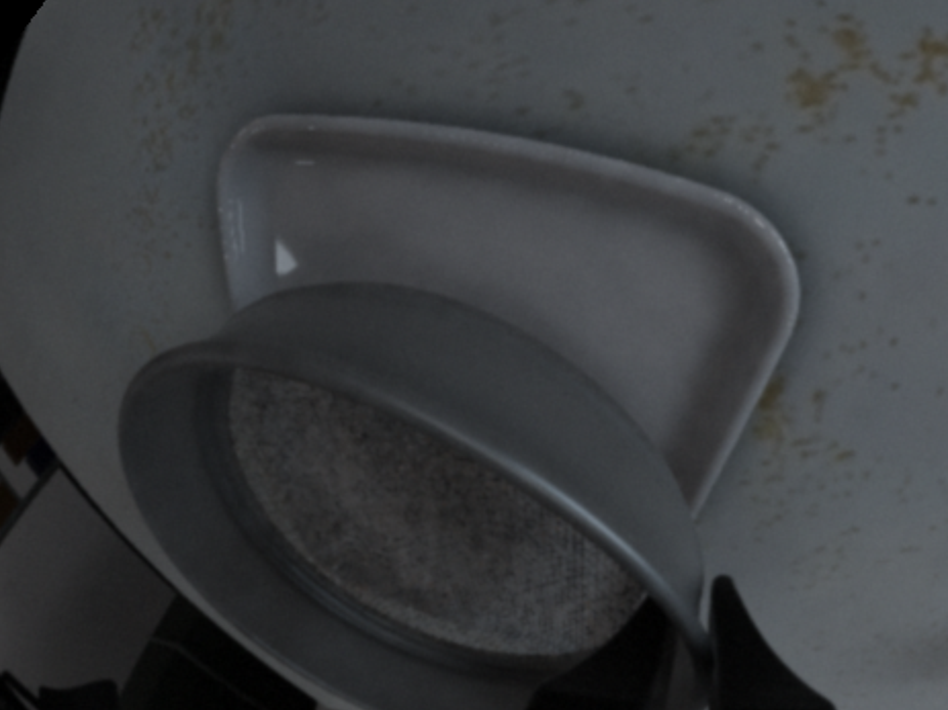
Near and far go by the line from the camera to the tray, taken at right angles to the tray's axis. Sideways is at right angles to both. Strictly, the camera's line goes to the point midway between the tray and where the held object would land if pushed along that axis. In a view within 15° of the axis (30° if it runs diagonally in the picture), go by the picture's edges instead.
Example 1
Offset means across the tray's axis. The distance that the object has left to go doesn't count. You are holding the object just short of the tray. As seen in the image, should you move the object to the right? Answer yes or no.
No
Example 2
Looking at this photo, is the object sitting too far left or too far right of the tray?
It's sitting too far right.
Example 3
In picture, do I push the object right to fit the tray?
No
